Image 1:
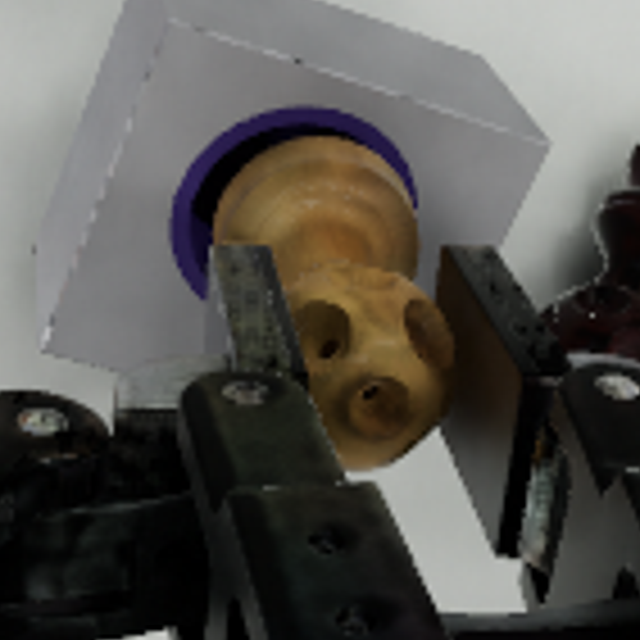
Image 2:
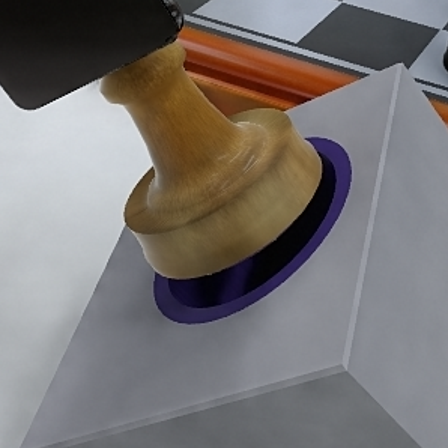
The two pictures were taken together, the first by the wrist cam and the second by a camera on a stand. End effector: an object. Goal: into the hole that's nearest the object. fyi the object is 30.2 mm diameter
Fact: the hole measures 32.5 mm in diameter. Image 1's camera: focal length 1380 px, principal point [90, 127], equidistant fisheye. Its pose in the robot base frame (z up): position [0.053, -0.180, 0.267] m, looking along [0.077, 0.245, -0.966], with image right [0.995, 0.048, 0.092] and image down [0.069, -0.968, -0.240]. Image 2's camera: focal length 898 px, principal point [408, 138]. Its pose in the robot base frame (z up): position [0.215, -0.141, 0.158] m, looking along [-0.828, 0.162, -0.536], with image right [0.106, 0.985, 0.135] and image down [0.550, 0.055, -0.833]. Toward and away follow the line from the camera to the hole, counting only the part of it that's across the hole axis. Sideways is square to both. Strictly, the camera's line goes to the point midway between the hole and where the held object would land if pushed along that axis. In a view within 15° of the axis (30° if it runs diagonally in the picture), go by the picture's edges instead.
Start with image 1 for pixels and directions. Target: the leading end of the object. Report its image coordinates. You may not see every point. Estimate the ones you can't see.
[313, 231]
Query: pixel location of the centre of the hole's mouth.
[295, 222]
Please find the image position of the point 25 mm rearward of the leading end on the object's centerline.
[338, 302]
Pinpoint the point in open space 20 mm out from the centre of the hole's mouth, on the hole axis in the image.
[319, 290]
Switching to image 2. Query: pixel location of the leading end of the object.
[238, 211]
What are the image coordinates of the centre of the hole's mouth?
[250, 223]
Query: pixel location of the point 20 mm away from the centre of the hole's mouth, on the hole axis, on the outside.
[170, 137]
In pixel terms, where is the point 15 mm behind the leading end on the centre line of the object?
[186, 137]
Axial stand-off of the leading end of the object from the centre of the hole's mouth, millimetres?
4.2 mm
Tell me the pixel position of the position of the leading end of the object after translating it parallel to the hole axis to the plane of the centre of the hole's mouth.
[254, 228]
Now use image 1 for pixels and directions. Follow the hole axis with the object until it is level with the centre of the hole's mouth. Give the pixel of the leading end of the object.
[308, 217]
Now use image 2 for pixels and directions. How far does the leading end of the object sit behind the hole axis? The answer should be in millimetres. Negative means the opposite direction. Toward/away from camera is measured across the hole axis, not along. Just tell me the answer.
-2.1
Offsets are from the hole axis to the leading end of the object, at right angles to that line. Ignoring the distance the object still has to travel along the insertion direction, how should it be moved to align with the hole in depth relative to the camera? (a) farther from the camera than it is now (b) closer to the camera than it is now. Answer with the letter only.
a
